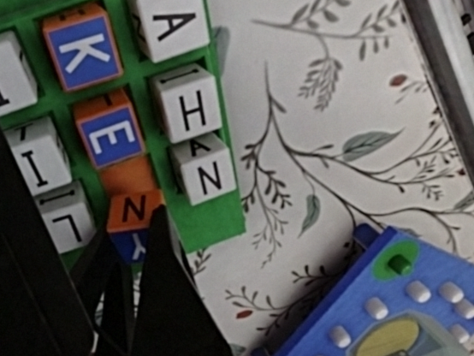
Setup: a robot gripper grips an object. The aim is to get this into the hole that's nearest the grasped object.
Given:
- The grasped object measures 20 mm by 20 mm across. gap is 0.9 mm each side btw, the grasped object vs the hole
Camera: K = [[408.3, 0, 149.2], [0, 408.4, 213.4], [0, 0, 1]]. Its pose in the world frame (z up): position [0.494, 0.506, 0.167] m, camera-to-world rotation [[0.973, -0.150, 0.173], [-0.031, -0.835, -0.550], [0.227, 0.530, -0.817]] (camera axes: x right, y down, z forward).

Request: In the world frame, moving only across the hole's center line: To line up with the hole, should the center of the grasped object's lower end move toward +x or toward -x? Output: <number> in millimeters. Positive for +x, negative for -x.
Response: -1.9

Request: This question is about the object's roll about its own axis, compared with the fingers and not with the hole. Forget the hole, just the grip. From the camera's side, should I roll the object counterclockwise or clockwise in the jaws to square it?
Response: counterclockwise

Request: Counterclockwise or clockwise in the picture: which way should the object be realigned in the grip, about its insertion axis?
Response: counterclockwise
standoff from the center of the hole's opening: 12.7 mm

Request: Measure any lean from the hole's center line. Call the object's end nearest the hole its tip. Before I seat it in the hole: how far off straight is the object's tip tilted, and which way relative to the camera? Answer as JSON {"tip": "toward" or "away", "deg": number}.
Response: {"tip": "toward", "deg": 5}

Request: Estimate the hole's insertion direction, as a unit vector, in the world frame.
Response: [0.00, 0.00, -1.00]

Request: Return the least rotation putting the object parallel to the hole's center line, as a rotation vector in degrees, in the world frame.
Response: [-9, 16, 0]
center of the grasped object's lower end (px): (142, 209)
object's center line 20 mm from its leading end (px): (139, 246)
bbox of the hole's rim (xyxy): [95, 153, 163, 217]

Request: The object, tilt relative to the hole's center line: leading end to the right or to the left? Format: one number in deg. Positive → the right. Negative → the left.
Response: 18

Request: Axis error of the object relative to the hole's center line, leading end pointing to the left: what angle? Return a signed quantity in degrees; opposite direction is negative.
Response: -18
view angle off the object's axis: 42 degrees

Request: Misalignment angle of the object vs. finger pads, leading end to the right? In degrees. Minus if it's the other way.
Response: 0

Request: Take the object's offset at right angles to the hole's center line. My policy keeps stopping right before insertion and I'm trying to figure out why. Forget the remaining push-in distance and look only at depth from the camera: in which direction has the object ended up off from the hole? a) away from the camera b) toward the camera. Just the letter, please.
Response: a

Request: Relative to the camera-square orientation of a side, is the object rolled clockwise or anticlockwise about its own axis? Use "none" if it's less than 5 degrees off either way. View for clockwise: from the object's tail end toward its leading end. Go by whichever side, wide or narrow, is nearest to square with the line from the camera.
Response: anticlockwise
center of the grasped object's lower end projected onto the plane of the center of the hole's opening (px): (135, 194)
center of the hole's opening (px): (131, 186)

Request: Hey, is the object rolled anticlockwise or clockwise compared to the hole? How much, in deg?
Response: clockwise, 2 degrees
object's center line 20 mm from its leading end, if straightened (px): (153, 238)
